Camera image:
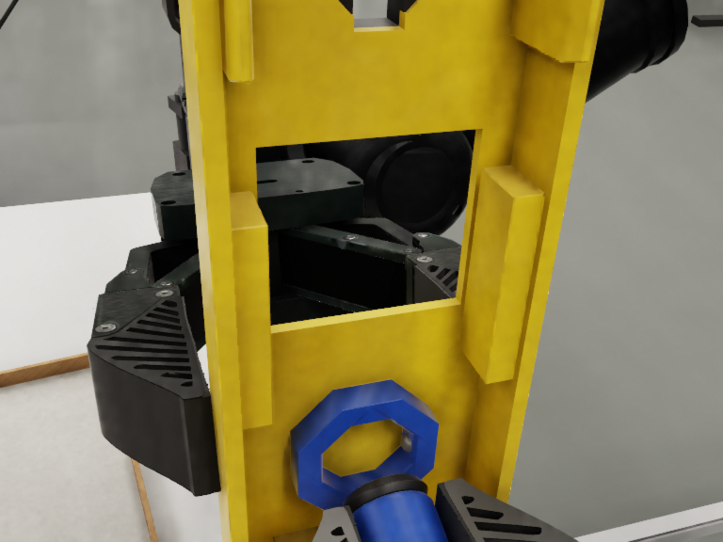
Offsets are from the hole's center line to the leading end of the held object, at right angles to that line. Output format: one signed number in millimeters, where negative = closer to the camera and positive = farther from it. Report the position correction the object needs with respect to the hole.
-3.7

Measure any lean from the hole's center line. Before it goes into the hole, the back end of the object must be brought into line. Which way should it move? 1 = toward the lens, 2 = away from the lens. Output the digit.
1

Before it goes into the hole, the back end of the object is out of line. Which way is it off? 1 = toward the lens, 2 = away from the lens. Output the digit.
2

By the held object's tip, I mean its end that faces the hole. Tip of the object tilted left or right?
Right
